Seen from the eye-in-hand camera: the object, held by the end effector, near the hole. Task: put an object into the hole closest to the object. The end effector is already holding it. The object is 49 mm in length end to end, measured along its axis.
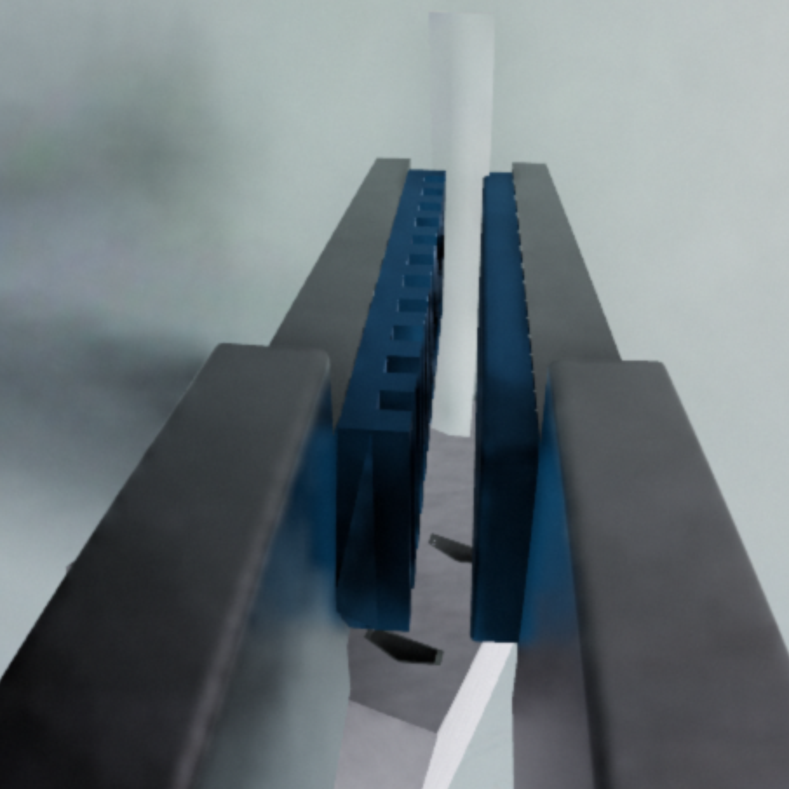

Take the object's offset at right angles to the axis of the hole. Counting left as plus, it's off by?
4.4 mm
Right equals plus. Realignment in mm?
4.4 mm
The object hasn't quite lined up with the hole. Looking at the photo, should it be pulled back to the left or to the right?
It should be pulled back to the right.
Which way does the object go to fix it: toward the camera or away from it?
Toward the camera, 1.6 mm.
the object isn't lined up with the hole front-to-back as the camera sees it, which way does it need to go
forward, toward the camera
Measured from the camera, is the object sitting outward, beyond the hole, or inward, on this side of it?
Outward
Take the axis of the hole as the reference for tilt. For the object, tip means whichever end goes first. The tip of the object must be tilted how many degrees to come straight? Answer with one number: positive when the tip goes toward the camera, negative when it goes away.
+7°
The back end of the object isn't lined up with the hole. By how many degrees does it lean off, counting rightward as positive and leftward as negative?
-8°
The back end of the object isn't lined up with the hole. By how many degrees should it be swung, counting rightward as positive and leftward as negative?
+8°
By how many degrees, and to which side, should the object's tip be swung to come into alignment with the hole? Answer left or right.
8 degrees, left
